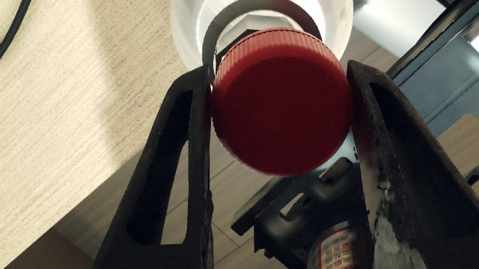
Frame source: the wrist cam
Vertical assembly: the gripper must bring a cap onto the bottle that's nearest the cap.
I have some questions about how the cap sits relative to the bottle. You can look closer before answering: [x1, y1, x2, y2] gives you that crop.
[170, 0, 390, 220]
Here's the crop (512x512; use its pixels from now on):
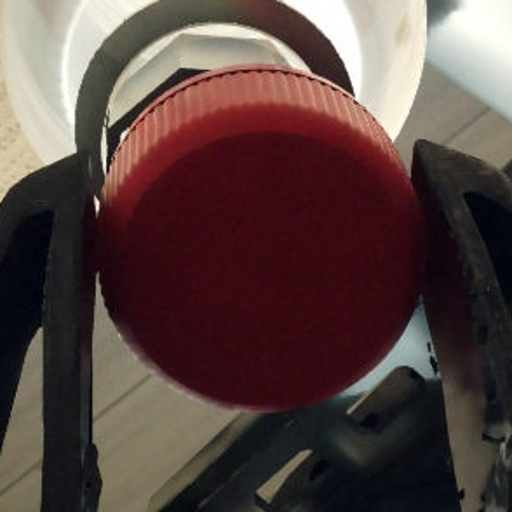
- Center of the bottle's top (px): (217, 180)
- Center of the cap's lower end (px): (253, 214)
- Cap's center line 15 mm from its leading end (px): (262, 266)
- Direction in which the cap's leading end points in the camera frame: [0.01, -0.39, 0.92]
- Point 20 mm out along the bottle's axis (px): (221, 259)
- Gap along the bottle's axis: 6.7 mm
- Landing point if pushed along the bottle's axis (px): (250, 190)

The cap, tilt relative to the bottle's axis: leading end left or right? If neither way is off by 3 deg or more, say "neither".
neither

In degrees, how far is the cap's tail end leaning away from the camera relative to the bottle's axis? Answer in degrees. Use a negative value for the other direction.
-4

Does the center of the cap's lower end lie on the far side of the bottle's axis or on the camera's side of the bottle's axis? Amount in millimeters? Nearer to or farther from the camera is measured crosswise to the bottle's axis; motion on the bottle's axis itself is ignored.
Far side, 1.4 mm

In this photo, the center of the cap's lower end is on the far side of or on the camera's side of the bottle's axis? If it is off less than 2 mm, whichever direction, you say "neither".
neither
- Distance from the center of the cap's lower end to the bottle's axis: 3.6 mm
